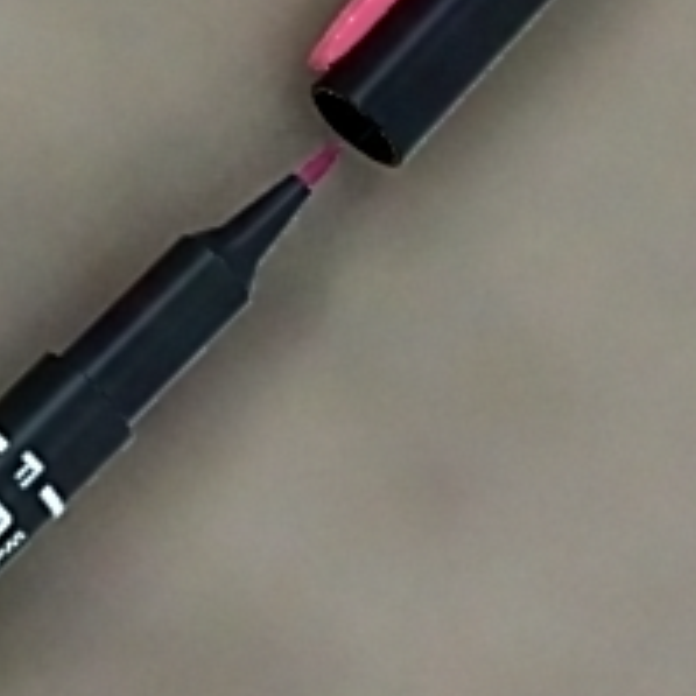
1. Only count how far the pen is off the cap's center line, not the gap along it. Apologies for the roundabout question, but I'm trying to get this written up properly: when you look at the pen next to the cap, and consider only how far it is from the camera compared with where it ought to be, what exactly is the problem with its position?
It's too close to the camera
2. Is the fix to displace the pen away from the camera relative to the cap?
Yes
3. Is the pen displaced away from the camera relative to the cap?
No
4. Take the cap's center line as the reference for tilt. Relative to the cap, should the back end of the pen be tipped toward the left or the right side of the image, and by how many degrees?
Toward the right side, 2 degrees
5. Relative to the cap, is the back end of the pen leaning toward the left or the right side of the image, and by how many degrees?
Toward the left side, 2 degrees
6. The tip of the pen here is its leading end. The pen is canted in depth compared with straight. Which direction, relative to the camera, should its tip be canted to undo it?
Toward the camera
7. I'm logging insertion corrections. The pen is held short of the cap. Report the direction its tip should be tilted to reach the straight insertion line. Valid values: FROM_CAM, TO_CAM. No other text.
TO_CAM
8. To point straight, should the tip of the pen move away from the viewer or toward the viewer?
toward
